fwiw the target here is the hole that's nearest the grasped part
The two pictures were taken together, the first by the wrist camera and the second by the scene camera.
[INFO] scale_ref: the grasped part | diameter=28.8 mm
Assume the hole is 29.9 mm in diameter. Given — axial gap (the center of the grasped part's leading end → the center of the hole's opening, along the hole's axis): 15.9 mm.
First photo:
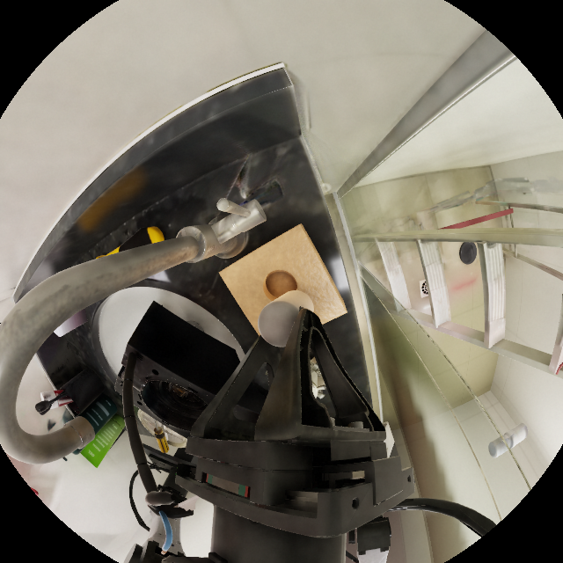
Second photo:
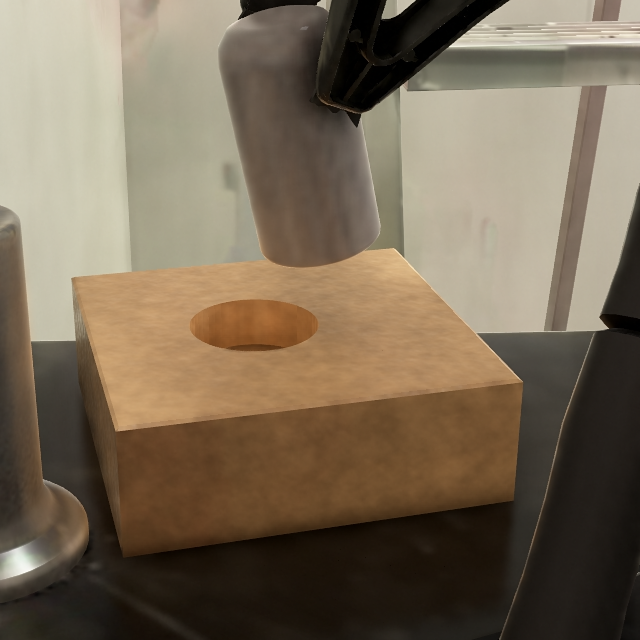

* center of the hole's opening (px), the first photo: [279, 286]
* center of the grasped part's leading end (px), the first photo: [296, 307]
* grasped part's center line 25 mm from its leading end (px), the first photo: [289, 315]
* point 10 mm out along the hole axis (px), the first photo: [278, 290]
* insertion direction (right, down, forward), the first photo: [0.14, -0.27, 0.95]
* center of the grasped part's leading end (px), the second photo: [321, 242]
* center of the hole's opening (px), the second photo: [254, 324]
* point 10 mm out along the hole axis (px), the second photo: [253, 284]
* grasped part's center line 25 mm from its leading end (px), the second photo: [301, 144]
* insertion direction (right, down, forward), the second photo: [-0.01, 0.92, 0.40]
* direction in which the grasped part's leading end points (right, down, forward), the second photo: [0.18, 0.87, 0.46]
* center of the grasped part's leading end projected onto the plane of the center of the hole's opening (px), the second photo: [320, 304]
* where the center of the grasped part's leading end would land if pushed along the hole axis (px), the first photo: [297, 300]
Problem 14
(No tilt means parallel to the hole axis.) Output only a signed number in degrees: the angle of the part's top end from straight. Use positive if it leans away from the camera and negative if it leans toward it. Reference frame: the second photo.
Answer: -4
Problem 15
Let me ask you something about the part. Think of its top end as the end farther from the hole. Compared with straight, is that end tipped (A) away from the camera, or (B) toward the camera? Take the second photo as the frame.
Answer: B
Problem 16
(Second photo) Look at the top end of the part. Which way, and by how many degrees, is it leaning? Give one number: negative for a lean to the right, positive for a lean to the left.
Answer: +11°
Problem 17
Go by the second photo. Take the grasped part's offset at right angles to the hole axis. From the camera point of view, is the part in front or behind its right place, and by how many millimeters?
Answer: Behind, 11.6 mm
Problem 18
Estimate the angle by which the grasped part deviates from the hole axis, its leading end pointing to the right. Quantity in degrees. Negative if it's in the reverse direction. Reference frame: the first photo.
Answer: 10
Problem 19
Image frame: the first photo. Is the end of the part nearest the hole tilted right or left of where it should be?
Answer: right
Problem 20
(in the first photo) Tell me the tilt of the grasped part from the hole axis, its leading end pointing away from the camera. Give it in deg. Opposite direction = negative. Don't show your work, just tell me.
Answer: 7
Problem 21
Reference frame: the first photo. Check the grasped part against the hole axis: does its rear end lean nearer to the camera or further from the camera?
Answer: nearer
